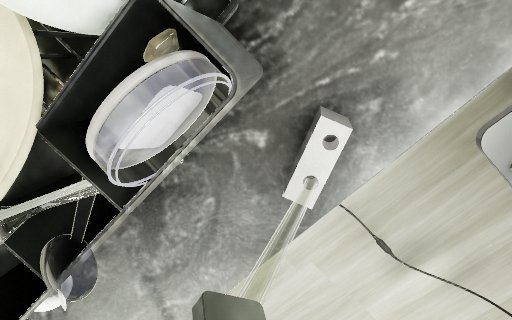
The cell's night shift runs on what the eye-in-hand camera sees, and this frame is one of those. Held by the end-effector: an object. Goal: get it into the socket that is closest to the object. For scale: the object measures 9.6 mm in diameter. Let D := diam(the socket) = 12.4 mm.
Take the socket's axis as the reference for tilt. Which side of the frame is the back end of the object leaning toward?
Left
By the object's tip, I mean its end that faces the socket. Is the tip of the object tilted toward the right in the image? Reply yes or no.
yes
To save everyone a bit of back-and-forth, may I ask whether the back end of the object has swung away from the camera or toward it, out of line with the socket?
Toward
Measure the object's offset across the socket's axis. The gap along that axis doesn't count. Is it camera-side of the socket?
Yes.
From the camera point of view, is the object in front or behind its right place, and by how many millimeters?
In front, 2 mm
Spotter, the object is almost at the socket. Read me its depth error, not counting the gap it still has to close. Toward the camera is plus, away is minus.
+2 mm
